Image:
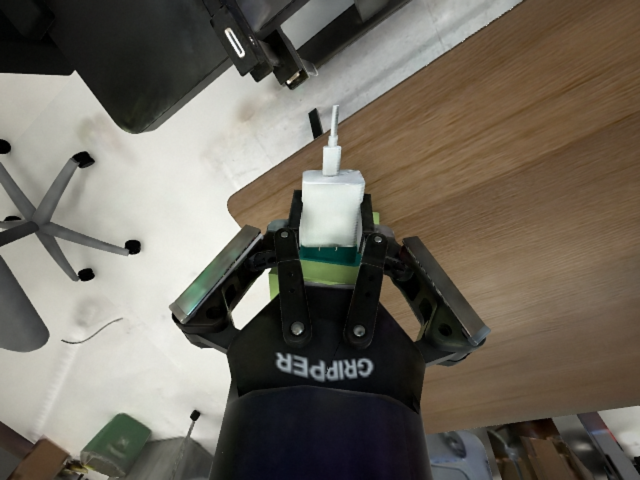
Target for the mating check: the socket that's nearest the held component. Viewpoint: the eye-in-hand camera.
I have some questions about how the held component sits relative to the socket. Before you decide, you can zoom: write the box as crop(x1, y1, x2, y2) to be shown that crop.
crop(190, 40, 450, 300)
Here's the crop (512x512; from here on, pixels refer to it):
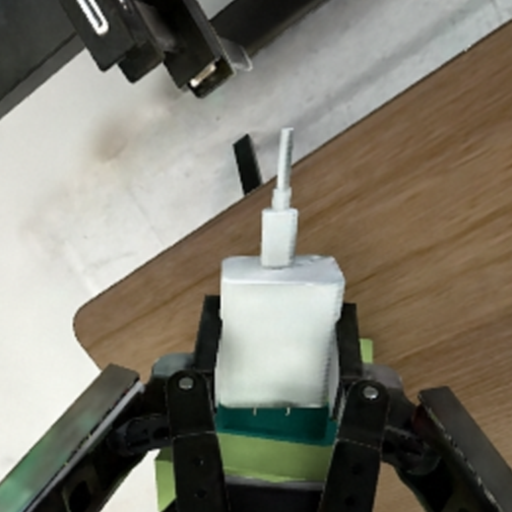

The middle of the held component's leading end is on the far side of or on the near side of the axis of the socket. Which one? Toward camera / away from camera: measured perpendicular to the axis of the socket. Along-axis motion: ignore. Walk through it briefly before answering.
Leading end at [270, 410], socket at [270, 415]
Gap along the axis ≈ 0.9 mm
Pushed straight in, it lands at [270, 412]
Its miss has a component of 3.4 px to the far side
Scale that way ≈ 1.35 px/mm
Offset = 3.4 / 1.35 = 2.5 mm
So: Far side

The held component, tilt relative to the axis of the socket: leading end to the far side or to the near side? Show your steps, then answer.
If it were straight, the held component would be seen about 60° from end-on
It's seen about 54° from end-on
Its back end leans 60 - 54 = 6° to the near side, so its leading end points to the far side
So: Far side

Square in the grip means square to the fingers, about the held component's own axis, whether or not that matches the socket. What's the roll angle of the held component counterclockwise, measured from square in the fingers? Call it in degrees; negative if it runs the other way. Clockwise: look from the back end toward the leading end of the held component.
8

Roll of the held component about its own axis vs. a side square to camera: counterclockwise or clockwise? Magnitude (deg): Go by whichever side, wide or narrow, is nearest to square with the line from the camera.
Counterclockwise, 9°

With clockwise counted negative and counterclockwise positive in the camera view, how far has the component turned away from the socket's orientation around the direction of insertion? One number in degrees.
+16°
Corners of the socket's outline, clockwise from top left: [223, 393], [329, 405], [324, 442], [205, 427]
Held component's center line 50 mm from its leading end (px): [279, 287]
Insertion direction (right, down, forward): [-0.02, 0.88, 0.48]
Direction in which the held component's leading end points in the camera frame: [-0.04, 0.83, 0.56]
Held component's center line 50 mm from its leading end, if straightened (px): [275, 282]
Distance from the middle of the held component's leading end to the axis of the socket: 2.5 mm
